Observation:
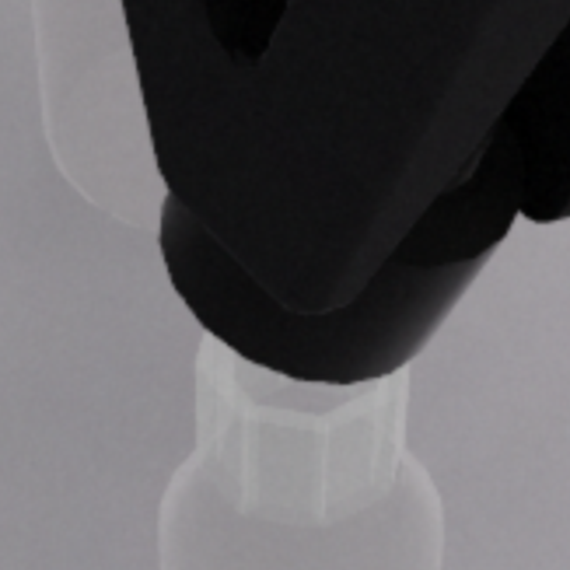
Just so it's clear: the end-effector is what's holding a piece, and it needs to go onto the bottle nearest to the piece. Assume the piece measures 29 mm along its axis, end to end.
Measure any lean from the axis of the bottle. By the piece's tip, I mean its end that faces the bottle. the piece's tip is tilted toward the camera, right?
no

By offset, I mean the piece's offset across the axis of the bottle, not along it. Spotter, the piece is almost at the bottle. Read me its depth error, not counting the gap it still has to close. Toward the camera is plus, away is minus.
+2.3 mm

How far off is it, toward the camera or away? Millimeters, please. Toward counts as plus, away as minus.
+2.3 mm

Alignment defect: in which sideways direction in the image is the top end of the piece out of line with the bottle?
Right

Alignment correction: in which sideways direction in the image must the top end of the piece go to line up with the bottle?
Left
